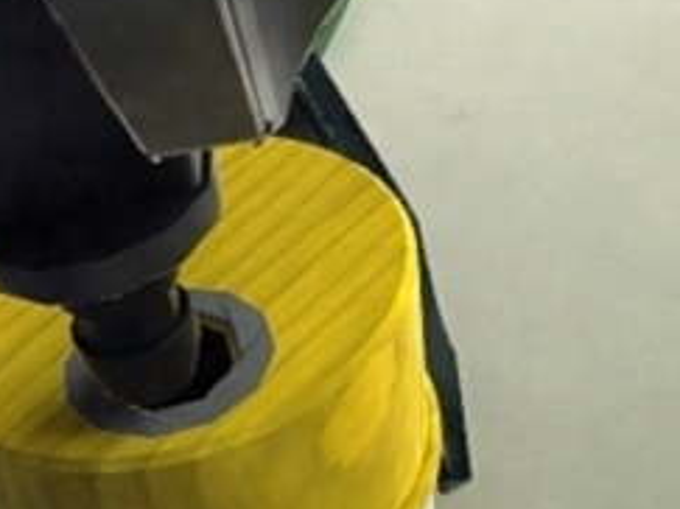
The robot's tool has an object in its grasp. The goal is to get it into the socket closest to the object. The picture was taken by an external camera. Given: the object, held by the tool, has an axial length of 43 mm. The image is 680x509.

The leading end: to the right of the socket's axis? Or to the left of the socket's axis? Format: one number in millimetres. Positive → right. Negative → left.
-2.2

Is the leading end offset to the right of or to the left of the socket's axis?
left

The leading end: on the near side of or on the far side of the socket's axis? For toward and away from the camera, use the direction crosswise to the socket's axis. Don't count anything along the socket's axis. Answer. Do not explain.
near side

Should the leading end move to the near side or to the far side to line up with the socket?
far side

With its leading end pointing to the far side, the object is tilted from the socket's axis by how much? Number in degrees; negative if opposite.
1

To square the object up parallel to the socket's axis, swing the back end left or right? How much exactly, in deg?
right, 1°

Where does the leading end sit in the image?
(149, 372)

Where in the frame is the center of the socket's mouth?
(167, 357)

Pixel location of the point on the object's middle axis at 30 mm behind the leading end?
(60, 112)

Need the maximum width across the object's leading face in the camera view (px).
103 px

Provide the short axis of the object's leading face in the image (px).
70 px

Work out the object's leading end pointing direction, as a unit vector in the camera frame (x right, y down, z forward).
[0.24, 0.70, 0.67]

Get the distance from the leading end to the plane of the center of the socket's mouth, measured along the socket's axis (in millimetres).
1.3 mm

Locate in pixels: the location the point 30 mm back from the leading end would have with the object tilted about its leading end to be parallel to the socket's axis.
(63, 107)

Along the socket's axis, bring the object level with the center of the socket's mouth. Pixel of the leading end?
(152, 381)
